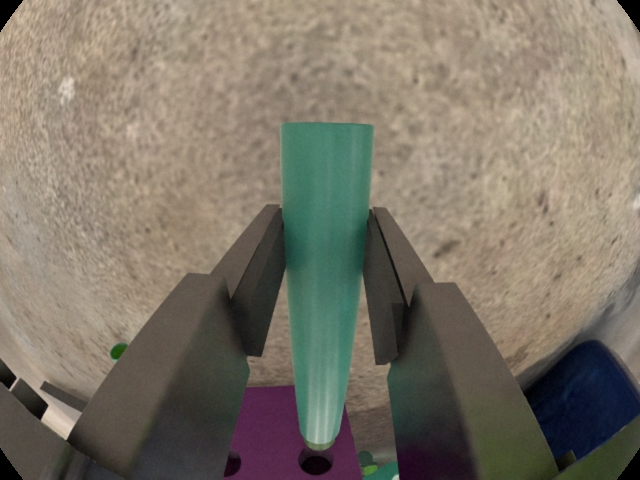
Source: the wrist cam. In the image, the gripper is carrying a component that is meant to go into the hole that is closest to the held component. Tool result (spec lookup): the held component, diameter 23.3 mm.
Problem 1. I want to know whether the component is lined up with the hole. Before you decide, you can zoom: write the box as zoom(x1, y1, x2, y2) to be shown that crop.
zoom(250, 350, 380, 480)
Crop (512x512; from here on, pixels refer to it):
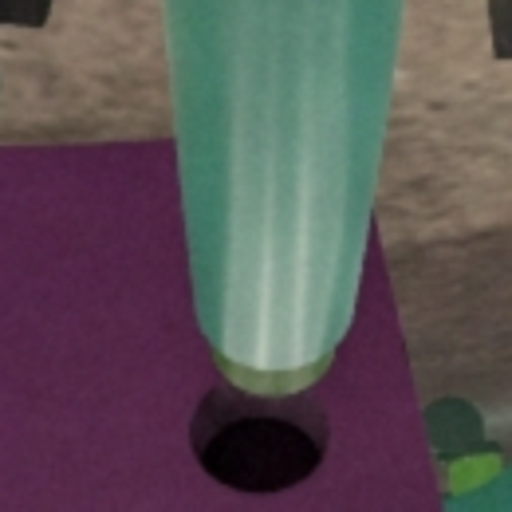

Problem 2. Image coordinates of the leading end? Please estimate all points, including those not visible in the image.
(272, 344)

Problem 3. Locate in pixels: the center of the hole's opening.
(259, 432)

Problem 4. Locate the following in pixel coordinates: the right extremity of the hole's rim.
(329, 429)

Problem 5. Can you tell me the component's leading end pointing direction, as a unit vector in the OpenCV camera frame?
[-0.01, 0.90, 0.43]

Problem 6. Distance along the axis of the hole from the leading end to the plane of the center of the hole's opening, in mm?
Unclear from nearly end-on: roughly 24 to 46 mm. A side view would help.

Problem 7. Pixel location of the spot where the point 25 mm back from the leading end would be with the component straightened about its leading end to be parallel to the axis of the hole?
(272, 290)

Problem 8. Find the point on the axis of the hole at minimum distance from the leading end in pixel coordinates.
(257, 387)

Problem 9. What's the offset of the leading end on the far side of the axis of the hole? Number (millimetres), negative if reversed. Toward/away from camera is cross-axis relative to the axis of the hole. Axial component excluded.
7.8

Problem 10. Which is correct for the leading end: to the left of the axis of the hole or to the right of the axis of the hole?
Right

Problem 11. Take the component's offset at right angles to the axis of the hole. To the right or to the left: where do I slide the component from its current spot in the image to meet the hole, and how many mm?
To the left, 2.7 mm

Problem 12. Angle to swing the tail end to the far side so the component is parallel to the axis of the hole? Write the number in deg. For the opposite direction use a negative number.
-2

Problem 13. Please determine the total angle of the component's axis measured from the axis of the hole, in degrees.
2
